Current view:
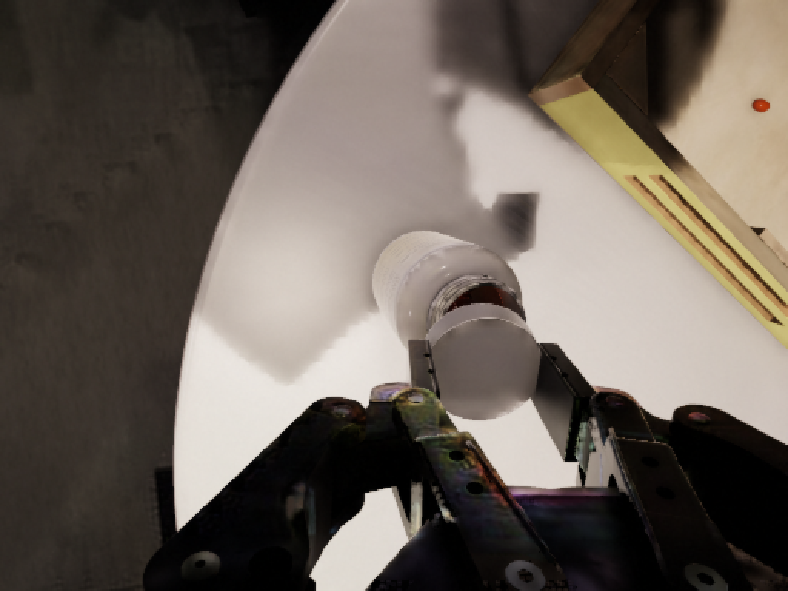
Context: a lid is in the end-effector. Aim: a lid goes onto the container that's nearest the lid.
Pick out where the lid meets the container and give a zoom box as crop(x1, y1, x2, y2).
crop(330, 260, 560, 490)
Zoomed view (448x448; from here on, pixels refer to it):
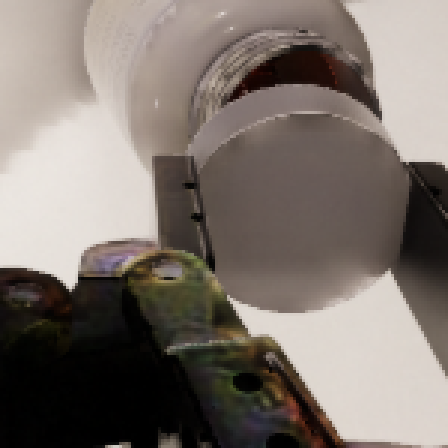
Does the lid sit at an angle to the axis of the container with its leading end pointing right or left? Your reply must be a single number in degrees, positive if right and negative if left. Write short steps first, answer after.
Leading end at (288, 185)
10 mm back along its center line: (298, 214)
If it were straight, that would be at (309, 205)
The difference has a component of 10.1 px left
At about 5.54 px/mm, that's 10.1 / 5.54 = 1.8 mm
Its back end leans asin(1.8 / 10) = 10° that way, so its leading end points right
Answer: 10
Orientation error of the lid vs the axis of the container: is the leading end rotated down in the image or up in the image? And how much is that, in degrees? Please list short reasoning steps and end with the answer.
Leading end at (288, 185)
10 mm back along its center line: (298, 214)
If it were straight, that would be at (309, 205)
The difference has a component of 9.4 px down in the image
At about 5.54 px/mm, that's 9.4 / 5.54 = 1.7 mm
Its back end leans asin(1.7 / 10) = 10° that way, so its leading end points up in the image
Answer: Up, 10°
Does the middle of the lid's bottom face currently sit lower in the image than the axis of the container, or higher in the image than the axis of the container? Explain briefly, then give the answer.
Leading end at (288, 185), container at (298, 134)
Gap along the axis ≈ 10.3 mm
Pushed straight on, it lands at (269, 167)
Its miss has a component of 31.1 px down in the image
Scale that way ≈ 5.03 px/mm
Offset = 31.1 / 5.03 = 6.2 mm
Answer: Lower
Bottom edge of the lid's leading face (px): (281, 278)
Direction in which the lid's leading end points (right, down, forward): [-0.01, -0.39, 0.92]
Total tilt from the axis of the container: 14°
